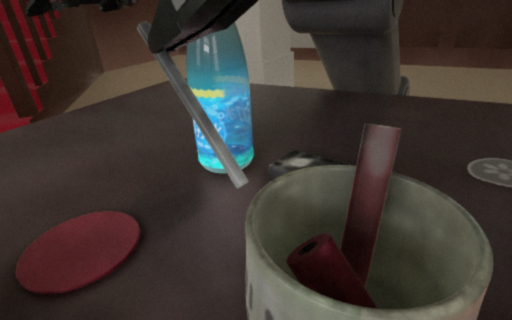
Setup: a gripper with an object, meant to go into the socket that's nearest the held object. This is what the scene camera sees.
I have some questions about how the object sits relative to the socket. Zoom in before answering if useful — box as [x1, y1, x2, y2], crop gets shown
[160, 90, 370, 300]
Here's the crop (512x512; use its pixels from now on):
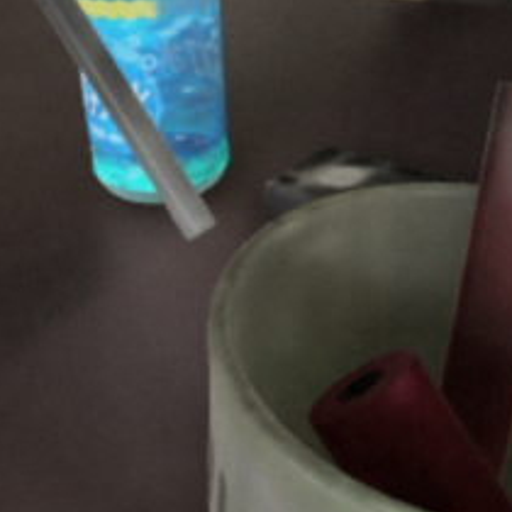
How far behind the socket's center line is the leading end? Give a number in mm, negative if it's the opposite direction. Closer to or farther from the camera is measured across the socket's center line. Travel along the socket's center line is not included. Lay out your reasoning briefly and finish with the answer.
Leading end at [202, 232], socket at [360, 385]
Gap along the axis ≈ 40.2 mm
Pushed straight in, it lands at [318, 414]
Its miss has a component of 0.6 px toward the viewer
Scale that way ≈ 1.53 px/mm
Offset = 0.6 / 1.53 = 0.4 mm
=> -0.4
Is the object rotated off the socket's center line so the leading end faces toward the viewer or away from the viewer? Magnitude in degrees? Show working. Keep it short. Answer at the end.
If it were straight, the object would be seen about 90° from end-on
It's seen about 91° from end-on
Its back end leans 91 - 90 = 1° away from the viewer, so its leading end points toward the viewer
=> 1° toward
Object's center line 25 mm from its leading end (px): [133, 122]
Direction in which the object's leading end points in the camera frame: [0.53, 0.84, -0.06]
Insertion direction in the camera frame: [0.54, 0.84, -0.05]
